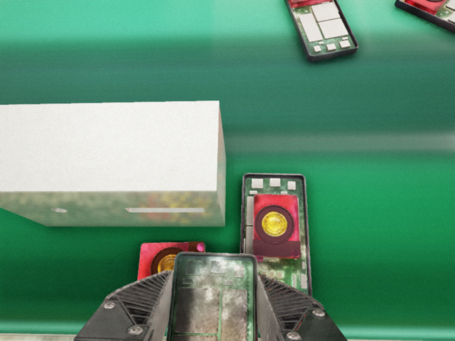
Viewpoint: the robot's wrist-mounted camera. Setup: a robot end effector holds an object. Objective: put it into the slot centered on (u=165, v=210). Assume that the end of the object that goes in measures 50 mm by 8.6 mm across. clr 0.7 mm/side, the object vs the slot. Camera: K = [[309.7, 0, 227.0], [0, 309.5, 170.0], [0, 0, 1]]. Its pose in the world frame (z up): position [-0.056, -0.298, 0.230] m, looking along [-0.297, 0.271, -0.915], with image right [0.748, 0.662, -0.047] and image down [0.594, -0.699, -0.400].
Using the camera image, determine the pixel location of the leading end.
[216, 254]

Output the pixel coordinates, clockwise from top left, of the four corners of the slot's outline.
[124, 208], [203, 207], [205, 212], [129, 212]

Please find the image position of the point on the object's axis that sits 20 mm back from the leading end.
[215, 288]

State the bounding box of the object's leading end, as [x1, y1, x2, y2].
[178, 251, 254, 256]

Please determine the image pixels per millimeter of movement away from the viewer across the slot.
0.4

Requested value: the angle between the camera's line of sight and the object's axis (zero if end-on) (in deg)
78.6

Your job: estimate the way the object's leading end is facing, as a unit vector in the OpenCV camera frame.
[0.02, -0.89, 0.45]

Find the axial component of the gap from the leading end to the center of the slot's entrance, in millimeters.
27.2

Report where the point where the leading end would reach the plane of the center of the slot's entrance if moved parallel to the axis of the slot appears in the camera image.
[217, 211]

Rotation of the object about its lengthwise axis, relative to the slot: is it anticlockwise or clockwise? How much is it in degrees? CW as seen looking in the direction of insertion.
6.1 deg clockwise

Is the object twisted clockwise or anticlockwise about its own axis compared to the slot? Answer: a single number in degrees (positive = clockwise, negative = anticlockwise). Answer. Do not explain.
+6.1

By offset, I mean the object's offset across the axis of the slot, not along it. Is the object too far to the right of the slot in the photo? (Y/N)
Y

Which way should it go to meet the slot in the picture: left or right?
Left

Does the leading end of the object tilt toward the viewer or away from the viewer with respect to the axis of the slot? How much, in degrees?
2.9 deg away

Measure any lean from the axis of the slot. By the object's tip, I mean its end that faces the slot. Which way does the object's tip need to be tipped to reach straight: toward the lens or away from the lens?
Toward the lens, by 2.9°.

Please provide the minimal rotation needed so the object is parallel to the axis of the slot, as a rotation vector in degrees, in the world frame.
[2, 2, 0]

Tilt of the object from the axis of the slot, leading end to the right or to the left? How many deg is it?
0.9 deg right

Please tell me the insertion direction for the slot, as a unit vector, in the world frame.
[-0.65, 0.76, 0.00]

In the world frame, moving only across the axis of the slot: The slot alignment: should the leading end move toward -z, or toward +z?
+z
